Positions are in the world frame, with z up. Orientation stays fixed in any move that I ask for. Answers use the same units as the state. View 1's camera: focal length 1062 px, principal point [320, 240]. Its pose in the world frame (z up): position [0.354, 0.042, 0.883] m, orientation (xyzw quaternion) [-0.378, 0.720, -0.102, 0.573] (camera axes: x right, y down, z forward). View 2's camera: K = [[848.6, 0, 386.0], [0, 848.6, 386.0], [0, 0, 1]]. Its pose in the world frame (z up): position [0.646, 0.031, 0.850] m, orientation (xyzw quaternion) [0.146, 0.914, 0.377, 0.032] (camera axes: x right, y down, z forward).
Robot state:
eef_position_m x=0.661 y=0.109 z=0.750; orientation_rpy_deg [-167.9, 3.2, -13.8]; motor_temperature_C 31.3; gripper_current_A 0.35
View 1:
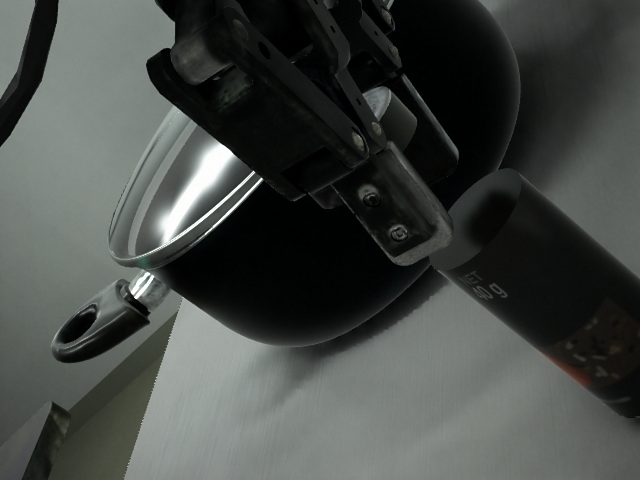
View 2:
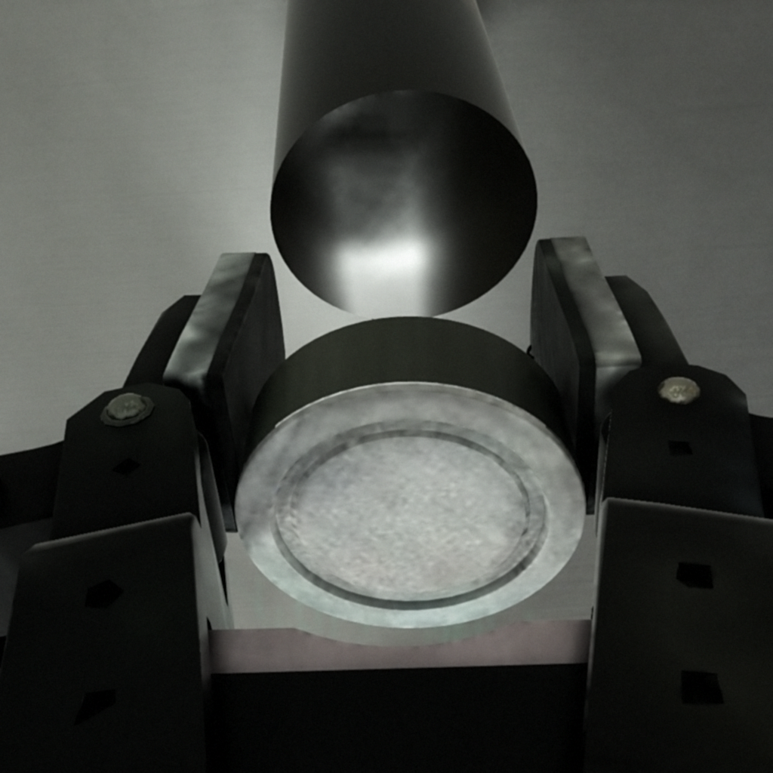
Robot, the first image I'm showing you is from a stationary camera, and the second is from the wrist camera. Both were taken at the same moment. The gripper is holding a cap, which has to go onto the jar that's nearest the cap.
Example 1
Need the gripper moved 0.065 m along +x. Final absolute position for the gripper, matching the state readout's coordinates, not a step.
x=0.726 y=0.109 z=0.750
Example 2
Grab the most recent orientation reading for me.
[-167.9, 3.2, -13.8]
